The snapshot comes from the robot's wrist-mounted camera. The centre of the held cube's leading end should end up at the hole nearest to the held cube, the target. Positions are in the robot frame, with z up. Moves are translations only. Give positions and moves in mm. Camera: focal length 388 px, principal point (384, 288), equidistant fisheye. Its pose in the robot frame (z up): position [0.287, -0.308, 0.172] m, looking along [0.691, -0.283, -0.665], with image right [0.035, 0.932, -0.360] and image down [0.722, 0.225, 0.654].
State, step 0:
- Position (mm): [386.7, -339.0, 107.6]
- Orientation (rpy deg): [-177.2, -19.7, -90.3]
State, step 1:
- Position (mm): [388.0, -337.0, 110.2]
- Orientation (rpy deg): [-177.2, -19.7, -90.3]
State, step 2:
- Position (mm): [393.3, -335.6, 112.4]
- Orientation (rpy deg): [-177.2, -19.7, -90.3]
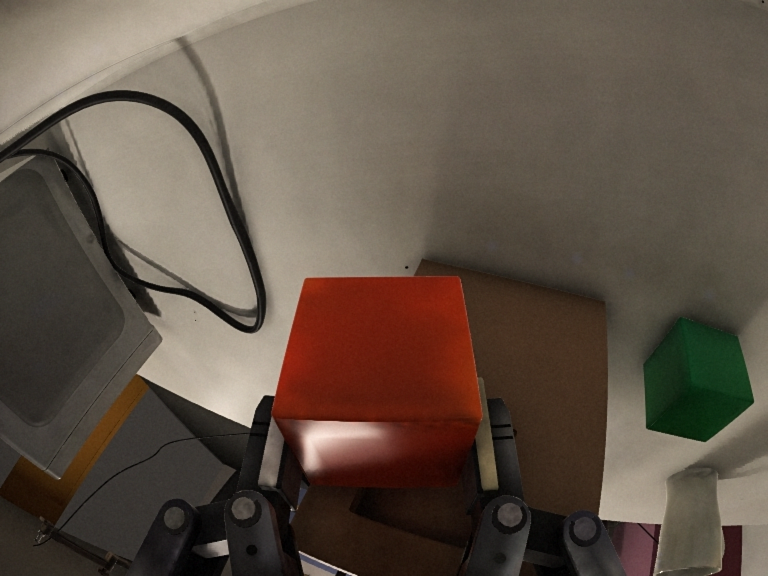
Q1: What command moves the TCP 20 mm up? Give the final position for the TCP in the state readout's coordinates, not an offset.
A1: [393.3, -335.6, 132.4]
